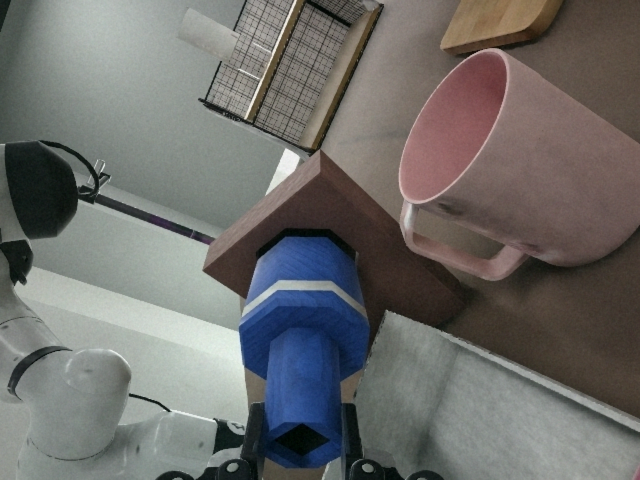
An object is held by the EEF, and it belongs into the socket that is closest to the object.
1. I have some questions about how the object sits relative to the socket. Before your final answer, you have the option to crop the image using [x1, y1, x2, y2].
[100, 110, 470, 480]
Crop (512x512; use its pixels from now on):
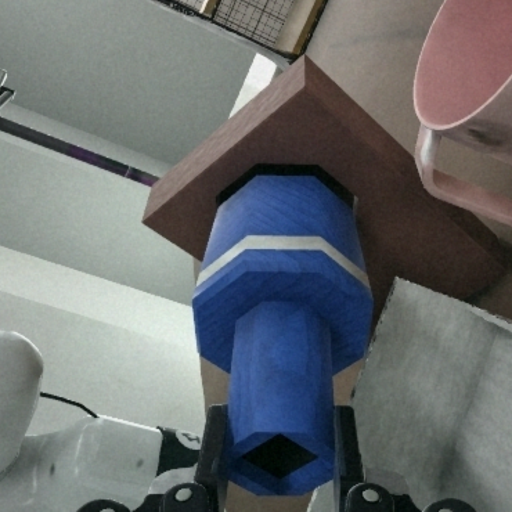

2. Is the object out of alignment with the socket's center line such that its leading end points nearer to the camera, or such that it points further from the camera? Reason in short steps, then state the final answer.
If it were straight, the object would be seen about 43° from end-on
It's seen about 39° from end-on
Its back end leans 43 - 39 = 4° nearer to the camera, so its leading end points further from the camera
Answer: further

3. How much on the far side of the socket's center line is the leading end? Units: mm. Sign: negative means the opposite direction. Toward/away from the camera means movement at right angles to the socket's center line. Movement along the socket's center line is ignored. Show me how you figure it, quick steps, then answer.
Leading end at (285, 229), socket at (286, 218)
Gap along the axis ≈ 3.4 mm
Pushed straight in, it lands at (285, 224)
Its miss has a component of 5.3 px further from the camera
Scale that way ≈ 1.62 px/mm
Offset = 5.3 / 1.62 = 3.3 mm
Answer: +3.3

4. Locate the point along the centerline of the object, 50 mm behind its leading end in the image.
(283, 310)

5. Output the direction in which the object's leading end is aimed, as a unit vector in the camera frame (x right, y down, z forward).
[-0.01, -0.56, 0.83]

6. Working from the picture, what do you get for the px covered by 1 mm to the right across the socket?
2.2

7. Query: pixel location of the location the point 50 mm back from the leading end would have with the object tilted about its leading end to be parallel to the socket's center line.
(282, 317)

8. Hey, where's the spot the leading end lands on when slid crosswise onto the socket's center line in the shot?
(286, 224)
